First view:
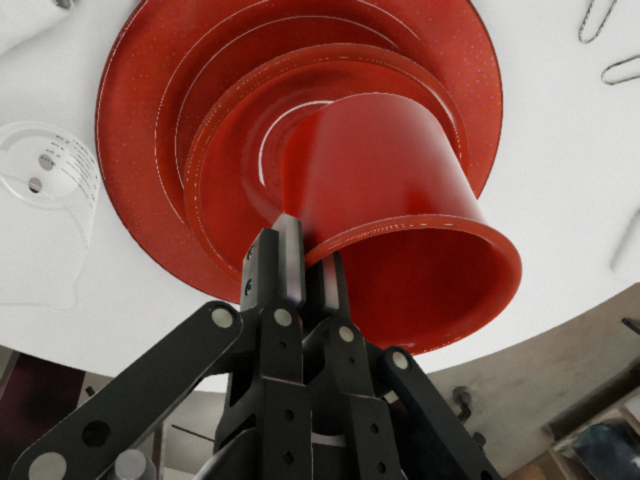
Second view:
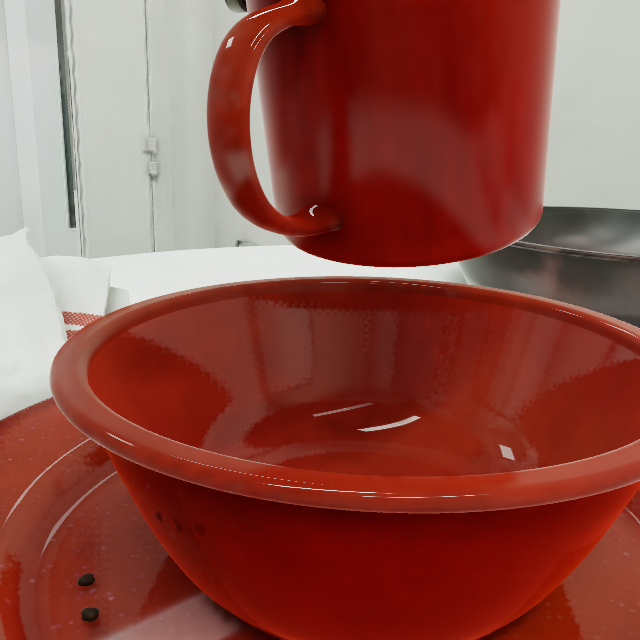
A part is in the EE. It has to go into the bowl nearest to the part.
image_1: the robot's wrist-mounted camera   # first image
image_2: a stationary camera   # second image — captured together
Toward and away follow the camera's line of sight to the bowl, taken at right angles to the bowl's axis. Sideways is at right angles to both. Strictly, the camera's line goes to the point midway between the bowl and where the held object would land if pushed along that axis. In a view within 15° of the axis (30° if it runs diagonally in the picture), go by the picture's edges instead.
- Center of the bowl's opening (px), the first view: (332, 195)
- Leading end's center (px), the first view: (363, 163)
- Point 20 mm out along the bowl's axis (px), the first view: (340, 213)
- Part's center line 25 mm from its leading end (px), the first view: (372, 199)
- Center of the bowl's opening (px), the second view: (371, 341)
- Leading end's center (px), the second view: (406, 215)
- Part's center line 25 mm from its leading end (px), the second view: (404, 134)
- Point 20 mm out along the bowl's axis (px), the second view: (375, 270)
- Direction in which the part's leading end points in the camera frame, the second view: [0.09, 0.87, 0.48]
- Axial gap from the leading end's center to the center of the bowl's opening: 30.5 mm
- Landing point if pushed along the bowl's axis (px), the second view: (400, 311)
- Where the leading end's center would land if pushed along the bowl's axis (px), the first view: (347, 138)
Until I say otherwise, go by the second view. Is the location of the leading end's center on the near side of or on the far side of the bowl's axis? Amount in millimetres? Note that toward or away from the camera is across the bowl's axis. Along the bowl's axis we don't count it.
34.2 mm to the far side
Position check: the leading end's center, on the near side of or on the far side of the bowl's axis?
Far side
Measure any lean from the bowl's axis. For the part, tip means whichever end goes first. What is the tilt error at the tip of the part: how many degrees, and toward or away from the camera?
13.8° away from the camera
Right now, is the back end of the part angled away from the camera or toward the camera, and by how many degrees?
Toward the camera, 13.8 degrees
